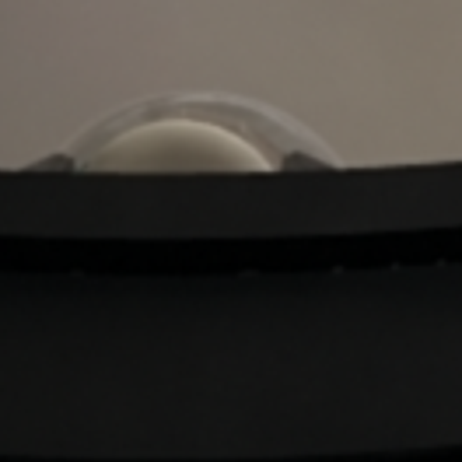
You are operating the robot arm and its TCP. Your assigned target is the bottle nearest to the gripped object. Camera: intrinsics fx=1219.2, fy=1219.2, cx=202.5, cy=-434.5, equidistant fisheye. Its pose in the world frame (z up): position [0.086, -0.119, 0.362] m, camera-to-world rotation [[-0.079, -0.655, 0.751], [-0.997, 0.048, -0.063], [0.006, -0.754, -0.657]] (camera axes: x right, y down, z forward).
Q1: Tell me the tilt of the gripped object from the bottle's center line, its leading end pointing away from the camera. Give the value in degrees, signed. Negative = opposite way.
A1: 23.0

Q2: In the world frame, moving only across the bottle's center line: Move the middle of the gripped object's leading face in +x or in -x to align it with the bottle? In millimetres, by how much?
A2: +x, 9 mm

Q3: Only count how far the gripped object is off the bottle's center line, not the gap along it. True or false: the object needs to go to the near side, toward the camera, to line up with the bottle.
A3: False

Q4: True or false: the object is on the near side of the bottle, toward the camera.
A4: True

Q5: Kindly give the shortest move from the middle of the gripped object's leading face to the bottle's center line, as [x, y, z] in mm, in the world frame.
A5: [9.5, -3.0, 0.0]

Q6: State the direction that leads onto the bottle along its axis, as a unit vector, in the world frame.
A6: [0.00, 0.00, -1.00]
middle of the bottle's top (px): (195, 178)
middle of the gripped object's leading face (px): (178, 223)
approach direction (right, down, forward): [-0.01, 0.75, 0.66]
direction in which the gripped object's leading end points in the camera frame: [-0.02, 0.44, 0.90]
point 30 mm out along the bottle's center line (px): (195, 95)
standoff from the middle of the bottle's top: 8 mm
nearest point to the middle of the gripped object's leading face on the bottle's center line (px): (195, 158)
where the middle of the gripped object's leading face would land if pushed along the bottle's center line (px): (178, 241)
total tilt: 23.0°
